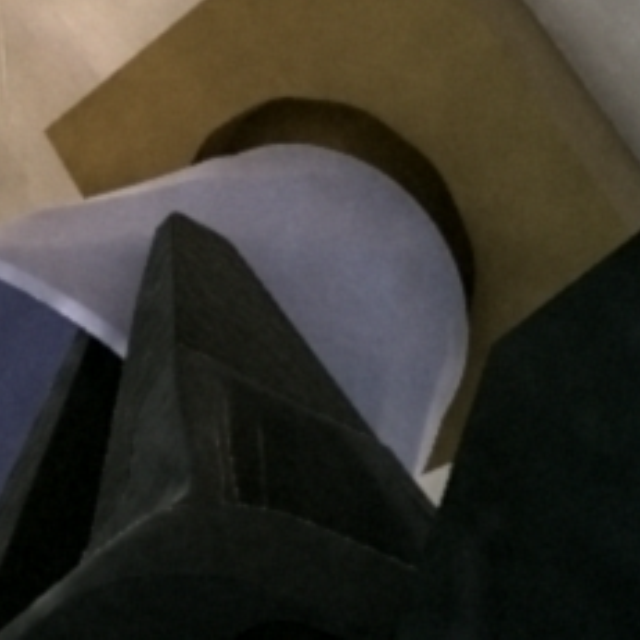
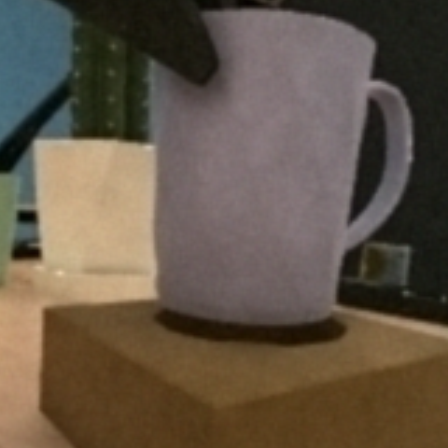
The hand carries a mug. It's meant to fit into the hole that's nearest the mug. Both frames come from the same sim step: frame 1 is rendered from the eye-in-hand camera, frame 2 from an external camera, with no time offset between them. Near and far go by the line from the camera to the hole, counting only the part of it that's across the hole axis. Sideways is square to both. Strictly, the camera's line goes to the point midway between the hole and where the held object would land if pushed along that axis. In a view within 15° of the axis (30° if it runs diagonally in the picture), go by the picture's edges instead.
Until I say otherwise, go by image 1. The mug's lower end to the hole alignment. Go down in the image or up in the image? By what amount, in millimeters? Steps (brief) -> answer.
Leading end at (314, 296), hole at (313, 255)
Gap along the axis ≈ 5.2 mm
Pushed straight in, it lands at (323, 287)
Its miss has a component of 31.1 px down in the image
Scale that way ≈ 4.56 px/mm
Offset = 31.1 / 4.56 = 6.8 mm
So: Up, 6.8 mm
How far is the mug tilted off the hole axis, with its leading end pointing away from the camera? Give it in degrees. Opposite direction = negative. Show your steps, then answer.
If it were straight, the mug would be seen about 33° from end-on
It's seen about 33° from end-on
Its back end leans 33 - 33 = 0°
So: 0
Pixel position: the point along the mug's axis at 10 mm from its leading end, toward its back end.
(295, 312)
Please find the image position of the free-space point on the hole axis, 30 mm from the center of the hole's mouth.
(253, 305)
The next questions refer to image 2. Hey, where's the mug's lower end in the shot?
(243, 302)
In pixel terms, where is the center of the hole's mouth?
(249, 320)
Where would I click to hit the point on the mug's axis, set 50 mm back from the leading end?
(252, 177)
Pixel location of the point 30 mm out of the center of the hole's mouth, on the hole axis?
(253, 242)
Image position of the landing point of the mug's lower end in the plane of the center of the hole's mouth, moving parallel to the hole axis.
(242, 315)
